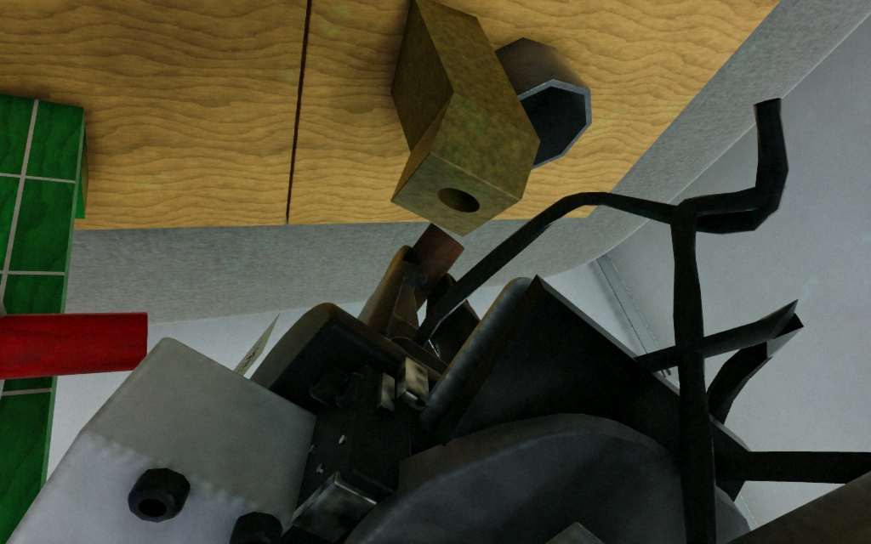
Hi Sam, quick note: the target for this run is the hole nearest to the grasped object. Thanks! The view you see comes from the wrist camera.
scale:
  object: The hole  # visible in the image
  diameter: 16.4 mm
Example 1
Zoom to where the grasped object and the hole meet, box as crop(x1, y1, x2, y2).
crop(380, 170, 540, 330)
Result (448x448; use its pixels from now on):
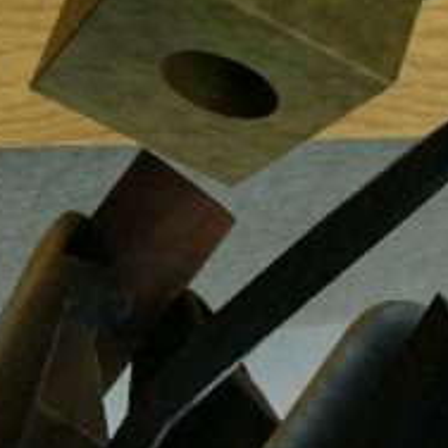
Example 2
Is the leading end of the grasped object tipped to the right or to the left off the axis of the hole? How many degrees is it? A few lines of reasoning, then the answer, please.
Leading end at (190, 184)
10 mm back along its center line: (142, 248)
If it were straight, that would be at (164, 255)
The difference has a component of 23.4 px to the left
At about 8.12 px/mm, that's 23.4 / 8.12 = 2.9 mm
Its tail end leans asin(2.9 / 10) = 17° that way, so its leading end points to the right
Answer: right, 17°
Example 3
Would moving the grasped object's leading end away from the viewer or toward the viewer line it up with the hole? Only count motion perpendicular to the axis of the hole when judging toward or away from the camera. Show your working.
Leading end at (190, 184), hole at (219, 85)
Gap along the axis ≈ 16.6 mm
Pushed straight in, it lands at (232, 70)
Its miss has a component of 18.7 px toward the viewer
Scale that way ≈ 3.51 px/mm
Offset = 18.7 / 3.51 = 5.3 mm
Answer: away
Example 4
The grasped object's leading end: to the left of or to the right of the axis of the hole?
right
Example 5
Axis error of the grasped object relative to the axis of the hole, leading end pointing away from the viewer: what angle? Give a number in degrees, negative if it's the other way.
-20
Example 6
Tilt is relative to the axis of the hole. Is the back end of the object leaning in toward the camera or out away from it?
away
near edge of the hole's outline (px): (229, 58)
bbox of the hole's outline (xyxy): [160, 50, 278, 118]
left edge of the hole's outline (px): (160, 64)
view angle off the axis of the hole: 64°
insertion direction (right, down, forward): [0.33, -0.90, 0.30]
